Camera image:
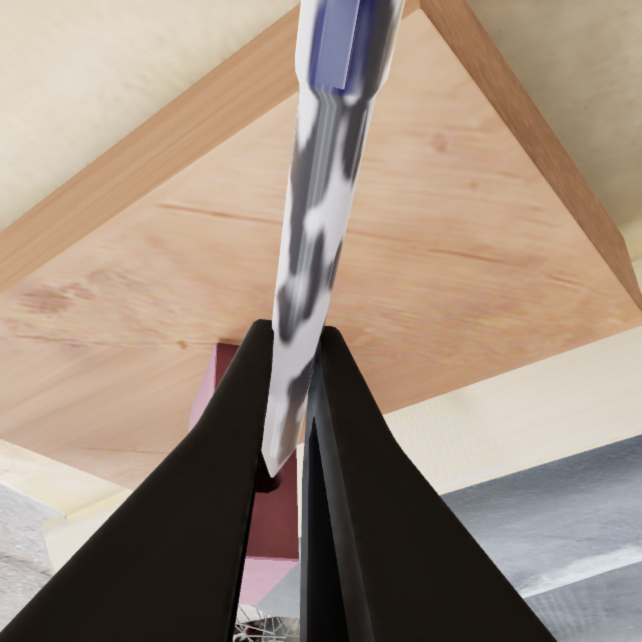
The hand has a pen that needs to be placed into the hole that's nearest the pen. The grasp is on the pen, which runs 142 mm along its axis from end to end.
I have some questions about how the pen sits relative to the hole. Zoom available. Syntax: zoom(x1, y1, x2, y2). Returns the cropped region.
zoom(180, 360, 400, 580)
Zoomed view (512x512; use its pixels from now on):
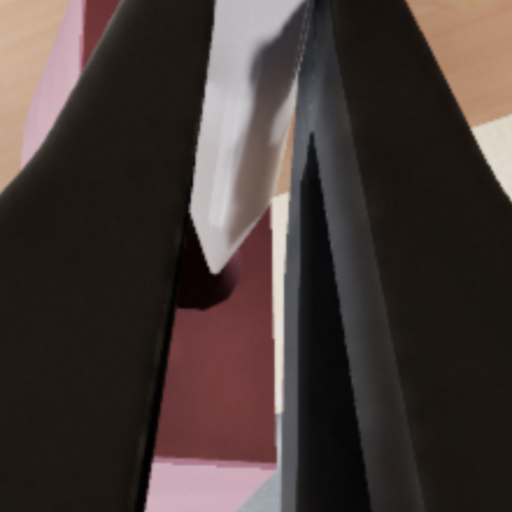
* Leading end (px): (215, 269)
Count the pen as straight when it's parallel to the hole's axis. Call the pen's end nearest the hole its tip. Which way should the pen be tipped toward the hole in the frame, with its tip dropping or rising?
rising
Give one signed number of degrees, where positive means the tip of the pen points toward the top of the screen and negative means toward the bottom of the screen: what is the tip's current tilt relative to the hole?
-4
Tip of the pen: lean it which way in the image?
Left
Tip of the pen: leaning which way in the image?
Right
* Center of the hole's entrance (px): (192, 260)
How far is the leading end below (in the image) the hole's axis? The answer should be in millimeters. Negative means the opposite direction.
7
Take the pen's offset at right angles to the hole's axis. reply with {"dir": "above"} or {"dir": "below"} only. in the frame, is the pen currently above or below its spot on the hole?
{"dir": "below"}
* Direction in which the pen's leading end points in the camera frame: [-0.13, 0.62, 0.77]
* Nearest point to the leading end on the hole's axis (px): (231, 199)
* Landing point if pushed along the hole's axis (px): (176, 326)
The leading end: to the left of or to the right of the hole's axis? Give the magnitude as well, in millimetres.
1 mm left
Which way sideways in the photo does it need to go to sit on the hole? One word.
right
